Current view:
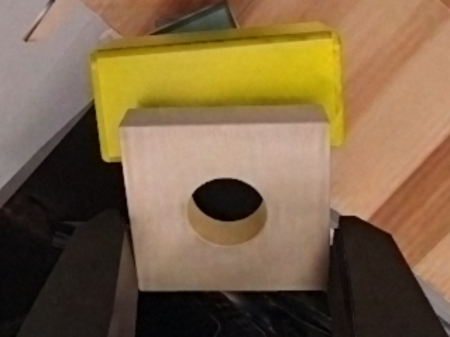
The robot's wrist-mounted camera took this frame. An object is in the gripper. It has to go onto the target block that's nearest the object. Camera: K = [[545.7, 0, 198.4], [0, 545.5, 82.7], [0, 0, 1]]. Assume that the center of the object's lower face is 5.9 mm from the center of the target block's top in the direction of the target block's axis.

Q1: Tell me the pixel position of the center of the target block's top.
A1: (216, 99)
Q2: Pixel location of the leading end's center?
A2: (228, 187)
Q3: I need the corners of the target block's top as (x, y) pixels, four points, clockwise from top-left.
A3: (86, 51), (340, 29), (346, 147), (101, 164)
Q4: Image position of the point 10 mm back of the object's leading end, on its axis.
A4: (227, 211)
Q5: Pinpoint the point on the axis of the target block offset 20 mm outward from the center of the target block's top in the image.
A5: (213, 120)
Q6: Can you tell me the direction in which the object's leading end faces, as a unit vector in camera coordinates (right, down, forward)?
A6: [0.07, -0.34, 0.94]
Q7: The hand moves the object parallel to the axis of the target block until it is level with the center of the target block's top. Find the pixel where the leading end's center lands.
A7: (229, 178)
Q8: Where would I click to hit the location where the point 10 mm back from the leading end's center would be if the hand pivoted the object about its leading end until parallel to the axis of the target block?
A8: (228, 204)
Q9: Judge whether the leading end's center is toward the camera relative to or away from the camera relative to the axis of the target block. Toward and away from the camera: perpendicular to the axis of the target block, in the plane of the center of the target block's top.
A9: away
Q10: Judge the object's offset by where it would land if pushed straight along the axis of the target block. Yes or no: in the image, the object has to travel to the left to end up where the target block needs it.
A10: Yes
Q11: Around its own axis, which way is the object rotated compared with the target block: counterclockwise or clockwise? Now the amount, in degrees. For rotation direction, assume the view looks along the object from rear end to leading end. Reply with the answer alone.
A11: 2° clockwise
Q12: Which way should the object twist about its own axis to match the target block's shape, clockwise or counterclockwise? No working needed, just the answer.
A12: counterclockwise
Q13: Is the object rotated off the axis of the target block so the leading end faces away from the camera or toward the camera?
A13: toward
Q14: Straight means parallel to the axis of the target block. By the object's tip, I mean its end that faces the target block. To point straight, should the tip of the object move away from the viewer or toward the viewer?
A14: away
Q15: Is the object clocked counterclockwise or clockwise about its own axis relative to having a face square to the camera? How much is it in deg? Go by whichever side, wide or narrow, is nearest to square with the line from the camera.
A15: 5° counterclockwise
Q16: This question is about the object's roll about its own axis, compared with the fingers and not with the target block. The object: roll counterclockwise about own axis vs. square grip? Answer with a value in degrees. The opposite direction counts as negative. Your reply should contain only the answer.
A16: +1
